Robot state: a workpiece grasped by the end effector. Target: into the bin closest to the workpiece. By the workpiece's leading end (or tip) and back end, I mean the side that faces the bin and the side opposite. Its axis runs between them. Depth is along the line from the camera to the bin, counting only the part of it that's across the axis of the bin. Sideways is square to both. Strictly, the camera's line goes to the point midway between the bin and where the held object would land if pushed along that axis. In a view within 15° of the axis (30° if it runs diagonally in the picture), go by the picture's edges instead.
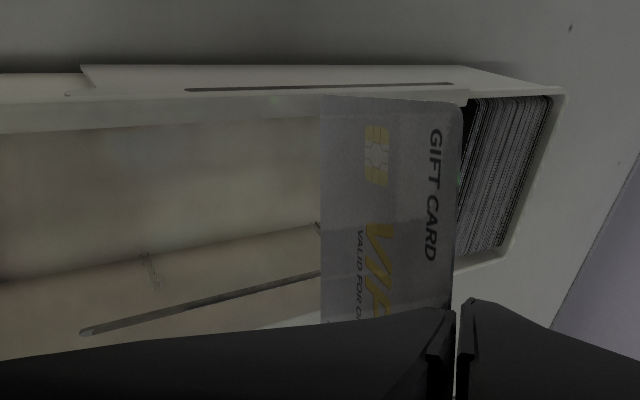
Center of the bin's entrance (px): (313, 224)
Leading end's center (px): (321, 248)
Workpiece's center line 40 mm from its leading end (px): (403, 305)
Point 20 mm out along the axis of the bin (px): (342, 253)
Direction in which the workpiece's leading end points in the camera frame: [-0.43, -0.22, 0.87]
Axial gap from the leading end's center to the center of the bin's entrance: 35.1 mm
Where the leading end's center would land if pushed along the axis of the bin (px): (268, 192)
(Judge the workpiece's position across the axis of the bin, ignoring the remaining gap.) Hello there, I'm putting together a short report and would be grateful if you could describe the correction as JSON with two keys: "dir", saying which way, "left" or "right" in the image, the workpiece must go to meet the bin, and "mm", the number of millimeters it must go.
{"dir": "right", "mm": 3.4}
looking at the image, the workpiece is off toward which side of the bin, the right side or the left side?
the left side
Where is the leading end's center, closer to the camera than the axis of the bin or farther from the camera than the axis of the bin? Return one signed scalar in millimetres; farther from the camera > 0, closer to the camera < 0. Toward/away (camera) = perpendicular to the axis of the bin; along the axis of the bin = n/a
-25.9
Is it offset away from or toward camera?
Toward
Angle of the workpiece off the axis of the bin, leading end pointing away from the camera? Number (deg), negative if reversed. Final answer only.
16
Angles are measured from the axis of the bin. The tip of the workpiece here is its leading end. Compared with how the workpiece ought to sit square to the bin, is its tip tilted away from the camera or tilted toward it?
Away from the camera
